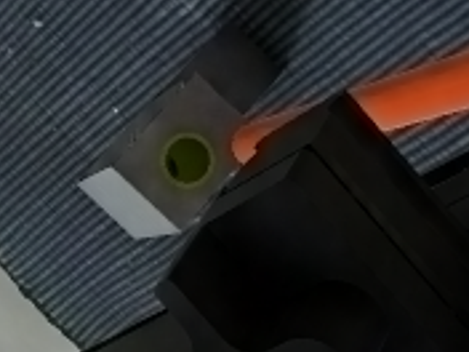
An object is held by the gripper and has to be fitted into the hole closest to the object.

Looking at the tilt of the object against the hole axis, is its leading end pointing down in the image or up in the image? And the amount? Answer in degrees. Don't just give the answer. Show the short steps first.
Leading end at (251, 145)
50 mm back along its center line: (379, 106)
If it were straight, that would be at (315, 123)
The difference has a component of 18.7 px up in the image
At about 5.99 px/mm, that's 18.7 / 5.99 = 3.1 mm
Its back end leans asin(3.1 / 50) = 4° that way, so its leading end points down in the image
So: down, 4°

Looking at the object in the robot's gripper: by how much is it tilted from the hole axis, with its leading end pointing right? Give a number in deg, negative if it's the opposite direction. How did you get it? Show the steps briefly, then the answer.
Leading end at (251, 145)
50 mm back along its center line: (379, 106)
If it were straight, that would be at (315, 123)
The difference has a component of 66.7 px right
At about 5.71 px/mm, that's 66.7 / 5.71 = 11.7 mm
Its back end leans asin(11.7 / 50) = 14° that way, so its leading end points left
So: -14

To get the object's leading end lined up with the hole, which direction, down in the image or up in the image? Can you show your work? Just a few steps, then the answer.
Leading end at (251, 145), hole at (187, 160)
Gap along the axis ≈ 9.0 mm
Pushed straight in, it lands at (241, 149)
Its miss has a component of 11.8 px up in the image
Scale that way ≈ 5.04 px/mm
Offset = 11.8 / 5.04 = 2.3 mm
So: down
